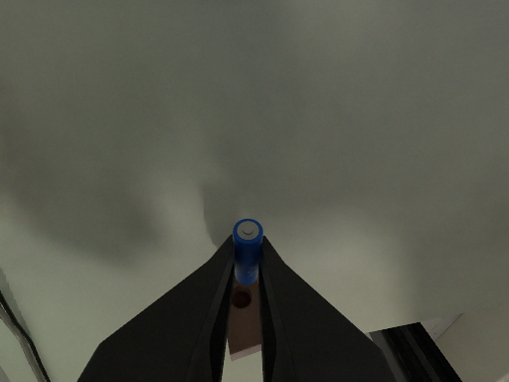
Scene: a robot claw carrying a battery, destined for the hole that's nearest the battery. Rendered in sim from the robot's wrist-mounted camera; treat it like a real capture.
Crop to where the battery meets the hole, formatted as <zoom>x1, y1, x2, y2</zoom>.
<zoom>210, 220, 320, 330</zoom>
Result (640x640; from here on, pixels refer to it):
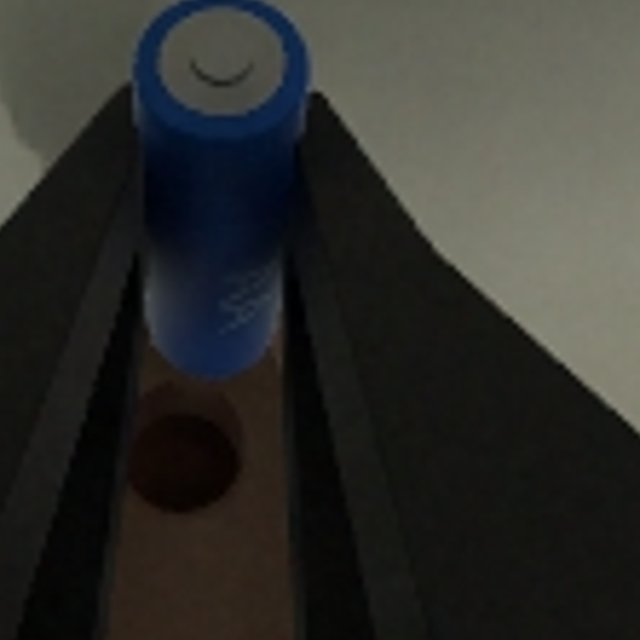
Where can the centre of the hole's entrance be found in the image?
(182, 443)
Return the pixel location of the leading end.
(212, 314)
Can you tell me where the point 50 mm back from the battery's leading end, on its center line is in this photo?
(222, 54)
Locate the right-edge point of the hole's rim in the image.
(244, 444)
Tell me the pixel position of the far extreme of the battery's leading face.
(214, 251)
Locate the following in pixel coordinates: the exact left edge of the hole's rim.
(119, 442)
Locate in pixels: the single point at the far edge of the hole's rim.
(185, 378)
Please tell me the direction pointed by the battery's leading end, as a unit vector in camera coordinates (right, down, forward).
[-0.04, 0.70, 0.72]
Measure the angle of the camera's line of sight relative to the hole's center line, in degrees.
18°
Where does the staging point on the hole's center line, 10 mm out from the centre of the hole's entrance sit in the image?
(182, 413)
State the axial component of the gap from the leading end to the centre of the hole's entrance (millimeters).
25.6 mm
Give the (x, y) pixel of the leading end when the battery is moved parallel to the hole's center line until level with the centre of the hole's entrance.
(208, 401)
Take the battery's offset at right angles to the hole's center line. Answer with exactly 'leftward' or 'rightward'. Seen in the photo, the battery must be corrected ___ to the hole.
leftward
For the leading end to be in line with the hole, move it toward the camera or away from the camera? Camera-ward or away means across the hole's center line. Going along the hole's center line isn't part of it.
toward
